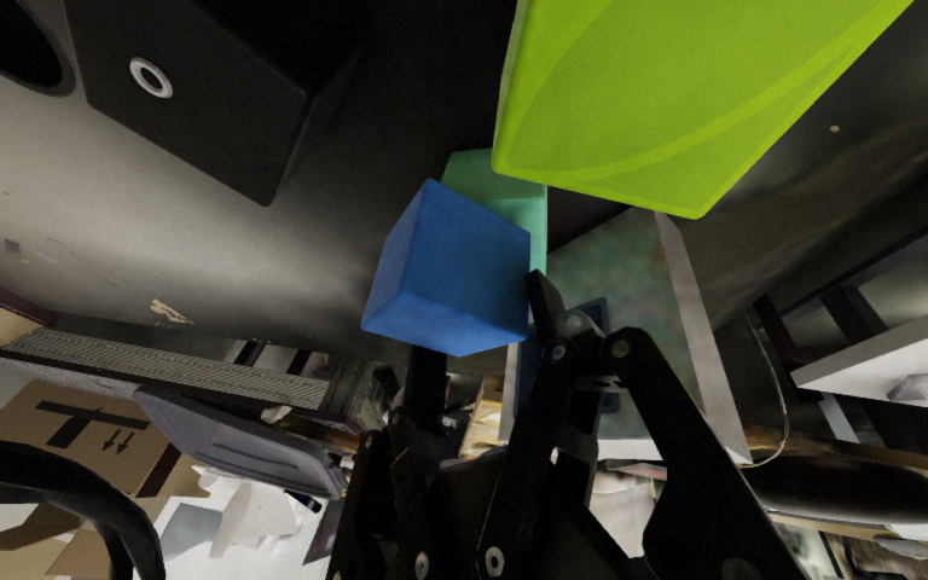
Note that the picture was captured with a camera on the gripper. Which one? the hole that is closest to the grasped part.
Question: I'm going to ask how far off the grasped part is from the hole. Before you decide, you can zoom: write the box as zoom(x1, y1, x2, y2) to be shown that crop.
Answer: zoom(340, 140, 760, 560)
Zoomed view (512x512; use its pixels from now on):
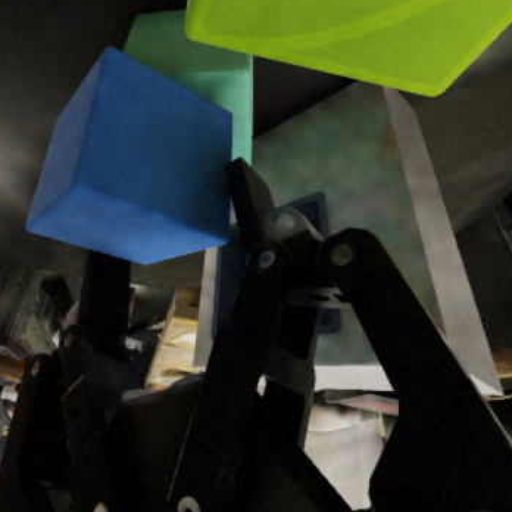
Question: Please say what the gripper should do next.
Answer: Swing the grasped part's rear end 9° up in the image, pivoting on its leading end. Twist it 6° counterclockwise, as seen from its rear end. Shift the grasped part 11 mm down in the image. Then slide it straight in.
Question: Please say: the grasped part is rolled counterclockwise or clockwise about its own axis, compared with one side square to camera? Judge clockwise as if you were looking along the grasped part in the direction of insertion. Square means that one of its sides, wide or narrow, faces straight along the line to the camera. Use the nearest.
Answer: Counterclockwise
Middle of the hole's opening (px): (265, 268)
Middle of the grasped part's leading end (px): (187, 194)
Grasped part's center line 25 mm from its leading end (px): (137, 175)
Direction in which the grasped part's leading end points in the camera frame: [0.85, 0.33, 0.41]
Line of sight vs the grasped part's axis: 60°
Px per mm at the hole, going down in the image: 2.0
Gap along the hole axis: 60 mm
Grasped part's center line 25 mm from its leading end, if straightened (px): (142, 166)
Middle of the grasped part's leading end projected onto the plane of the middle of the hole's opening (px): (276, 249)
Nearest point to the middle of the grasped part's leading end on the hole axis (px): (175, 216)
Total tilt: 9°
